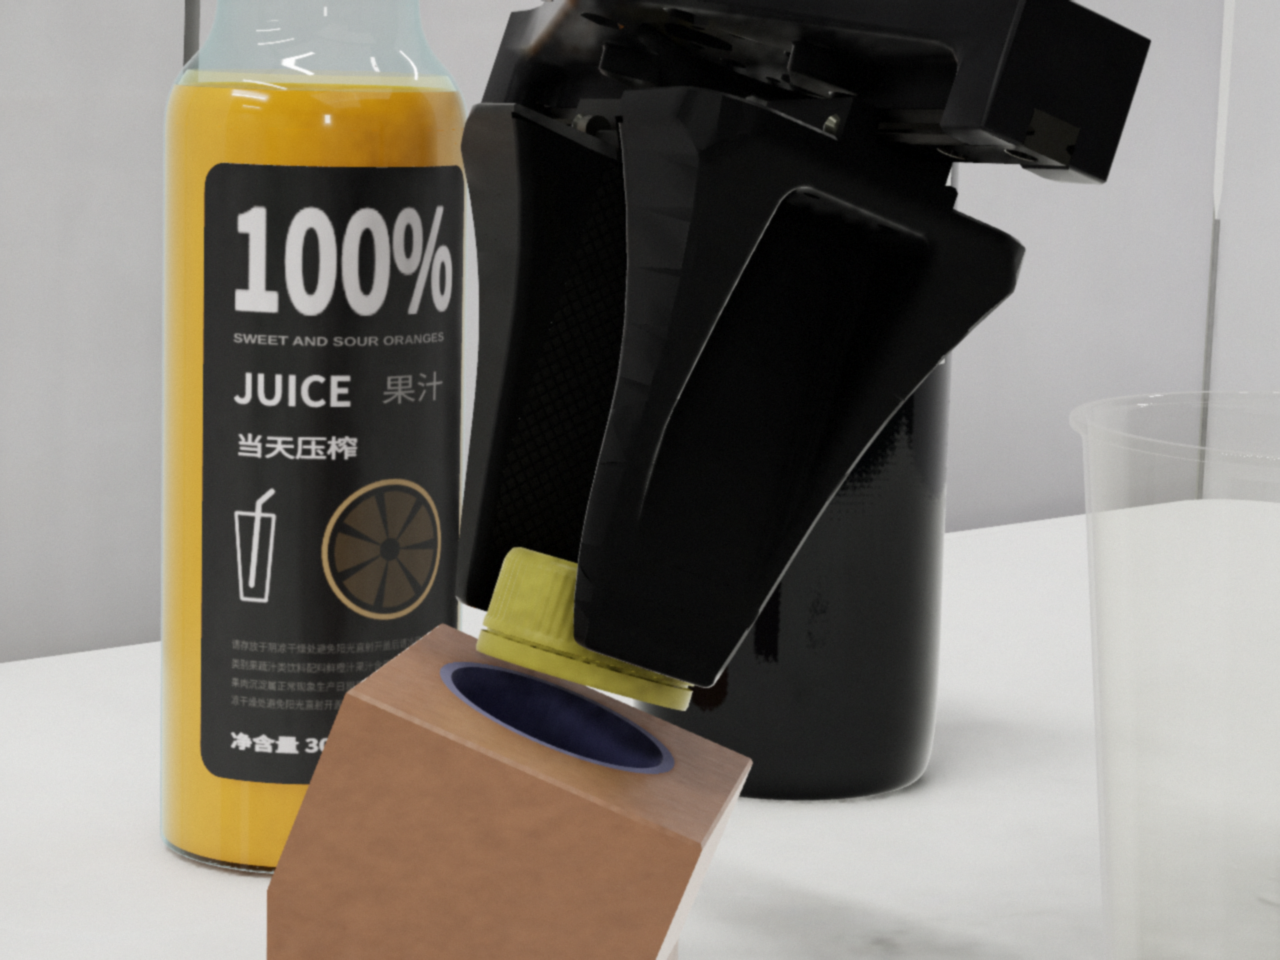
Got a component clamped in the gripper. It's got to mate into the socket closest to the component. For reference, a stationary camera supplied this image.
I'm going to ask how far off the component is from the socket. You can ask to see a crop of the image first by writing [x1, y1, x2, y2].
[370, 540, 760, 930]
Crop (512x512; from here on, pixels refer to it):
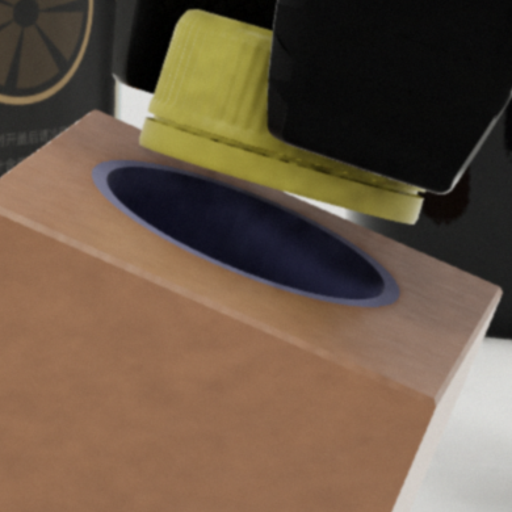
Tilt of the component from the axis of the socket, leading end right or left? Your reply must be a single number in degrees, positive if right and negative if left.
6.2
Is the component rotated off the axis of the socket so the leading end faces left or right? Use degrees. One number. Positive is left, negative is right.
-6.2
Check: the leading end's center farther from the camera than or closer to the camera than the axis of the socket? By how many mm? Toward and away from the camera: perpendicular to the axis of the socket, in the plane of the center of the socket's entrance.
farther, 4.2 mm
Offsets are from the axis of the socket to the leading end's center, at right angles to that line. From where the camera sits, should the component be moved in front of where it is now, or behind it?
in front
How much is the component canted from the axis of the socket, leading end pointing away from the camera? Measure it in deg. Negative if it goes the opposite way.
-11.2
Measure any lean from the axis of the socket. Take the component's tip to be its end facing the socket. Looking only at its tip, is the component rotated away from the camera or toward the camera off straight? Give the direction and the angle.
Toward the camera, 11.2°
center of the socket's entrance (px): [246, 231]
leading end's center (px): [276, 183]
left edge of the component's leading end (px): [137, 143]
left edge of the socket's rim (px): [107, 174]
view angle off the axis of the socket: 76.0 degrees
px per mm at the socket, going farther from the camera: 2.3
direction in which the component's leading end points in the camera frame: [-0.28, 0.96, -0.03]
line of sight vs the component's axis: 88.0 degrees
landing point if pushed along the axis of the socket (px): [259, 226]
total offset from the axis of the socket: 4.4 mm
